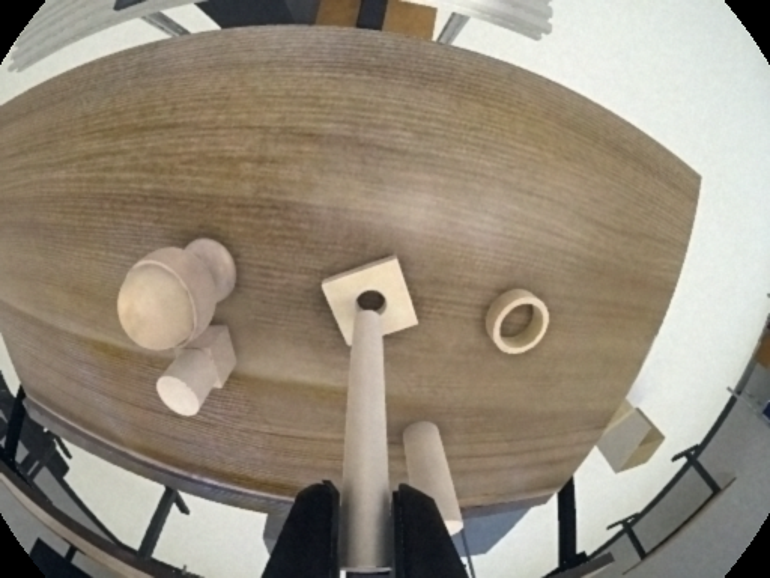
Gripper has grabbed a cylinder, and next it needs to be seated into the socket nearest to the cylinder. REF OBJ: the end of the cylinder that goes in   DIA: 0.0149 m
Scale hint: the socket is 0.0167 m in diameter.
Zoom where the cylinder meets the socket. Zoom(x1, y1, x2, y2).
zoom(280, 260, 440, 420)
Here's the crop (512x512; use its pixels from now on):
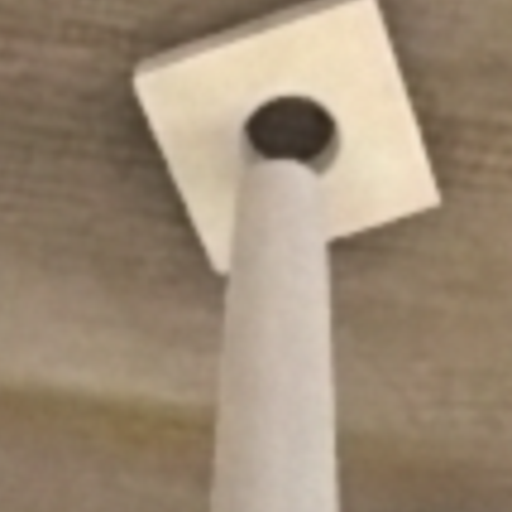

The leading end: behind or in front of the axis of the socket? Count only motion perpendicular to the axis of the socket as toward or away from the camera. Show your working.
Leading end at (279, 195), socket at (290, 141)
Gap along the axis ≈ 17.5 mm
Pushed straight in, it lands at (279, 151)
Its miss has a component of 10.0 px away from the viewer
Scale that way ≈ 5.09 px/mm
Offset = 10.0 / 5.09 = 2.0 mm
Answer: behind

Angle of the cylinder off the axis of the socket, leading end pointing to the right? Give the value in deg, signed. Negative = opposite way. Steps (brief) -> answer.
Leading end at (279, 195)
50 mm back along its center line: (280, 432)
If it were straight, that would be at (283, 384)
The difference has a component of 4.5 px to the left
At about 8.14 px/mm, that's 4.5 / 8.14 = 0.6 mm
Its back end leans asin(0.6 / 50) = 1° that way, so its leading end points to the right
Answer: +1

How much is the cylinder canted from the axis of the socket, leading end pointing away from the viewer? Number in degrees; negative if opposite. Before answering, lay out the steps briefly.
Leading end at (279, 195)
50 mm back along its center line: (280, 432)
If it were straight, that would be at (283, 384)
The difference has a component of 51.3 px away from the viewer
At about 6.25 px/mm, that's 51.3 / 6.25 = 8.2 mm
Its back end leans asin(8.2 / 50) = 9° that way, so its leading end points toward the viewer
Answer: -9

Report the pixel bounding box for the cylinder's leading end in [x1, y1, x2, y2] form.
[235, 158, 324, 231]

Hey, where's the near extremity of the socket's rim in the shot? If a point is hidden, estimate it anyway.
(289, 96)

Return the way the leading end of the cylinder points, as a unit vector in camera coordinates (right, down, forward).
[-0.05, -0.51, 0.86]

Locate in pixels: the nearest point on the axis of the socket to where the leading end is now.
(292, 184)
